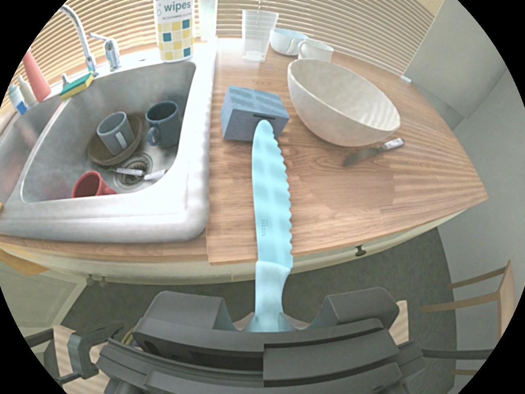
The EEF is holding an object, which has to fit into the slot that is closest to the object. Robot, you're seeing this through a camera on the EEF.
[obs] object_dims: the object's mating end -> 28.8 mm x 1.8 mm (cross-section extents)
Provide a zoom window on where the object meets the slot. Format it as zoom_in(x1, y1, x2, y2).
zoom_in(230, 110, 330, 210)
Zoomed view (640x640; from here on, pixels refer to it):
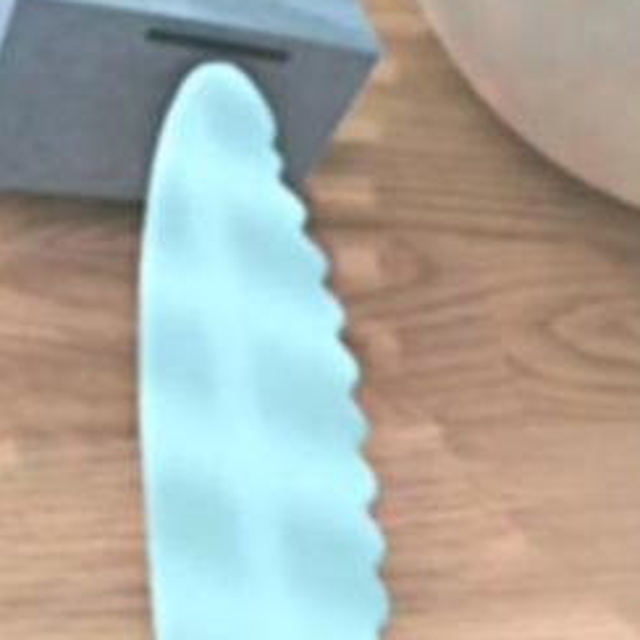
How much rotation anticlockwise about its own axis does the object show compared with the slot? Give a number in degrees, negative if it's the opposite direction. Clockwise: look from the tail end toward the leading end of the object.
0
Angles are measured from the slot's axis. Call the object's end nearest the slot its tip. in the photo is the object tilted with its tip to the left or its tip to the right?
right
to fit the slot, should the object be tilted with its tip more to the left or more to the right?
left
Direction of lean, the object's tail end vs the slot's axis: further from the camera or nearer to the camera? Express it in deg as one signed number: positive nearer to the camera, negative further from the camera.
-2
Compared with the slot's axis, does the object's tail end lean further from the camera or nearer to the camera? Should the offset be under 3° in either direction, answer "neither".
neither
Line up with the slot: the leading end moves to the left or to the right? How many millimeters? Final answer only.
0.6 mm right
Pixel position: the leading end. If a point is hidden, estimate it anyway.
x=224, y=66
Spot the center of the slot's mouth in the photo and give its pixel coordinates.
x=220, y=45
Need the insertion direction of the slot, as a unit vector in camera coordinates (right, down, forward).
[-0.21, -0.88, 0.43]
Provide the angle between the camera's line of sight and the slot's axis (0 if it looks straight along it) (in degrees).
42
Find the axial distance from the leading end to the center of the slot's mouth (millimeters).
5.8
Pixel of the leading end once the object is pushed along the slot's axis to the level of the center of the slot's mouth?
x=217, y=46
